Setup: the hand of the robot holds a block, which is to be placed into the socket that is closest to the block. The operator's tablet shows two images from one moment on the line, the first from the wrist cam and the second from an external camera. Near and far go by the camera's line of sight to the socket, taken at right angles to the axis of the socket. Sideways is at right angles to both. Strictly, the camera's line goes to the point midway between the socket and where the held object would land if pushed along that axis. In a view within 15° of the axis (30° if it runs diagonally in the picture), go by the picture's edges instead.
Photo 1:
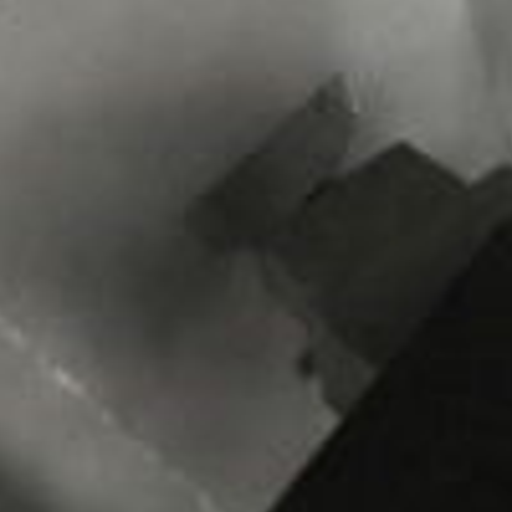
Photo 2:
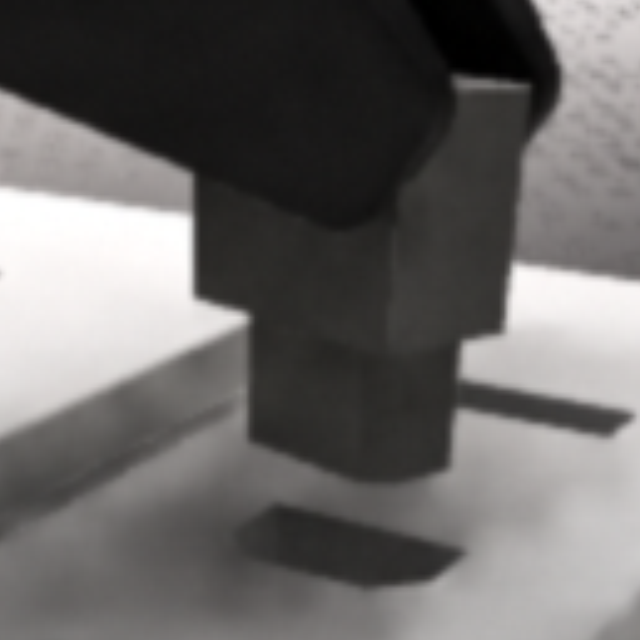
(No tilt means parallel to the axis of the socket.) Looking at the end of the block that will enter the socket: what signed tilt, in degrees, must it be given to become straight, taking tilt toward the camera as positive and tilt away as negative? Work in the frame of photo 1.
5°

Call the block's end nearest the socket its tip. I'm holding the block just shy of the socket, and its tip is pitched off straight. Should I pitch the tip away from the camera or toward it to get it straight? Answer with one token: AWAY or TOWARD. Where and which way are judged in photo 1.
TOWARD
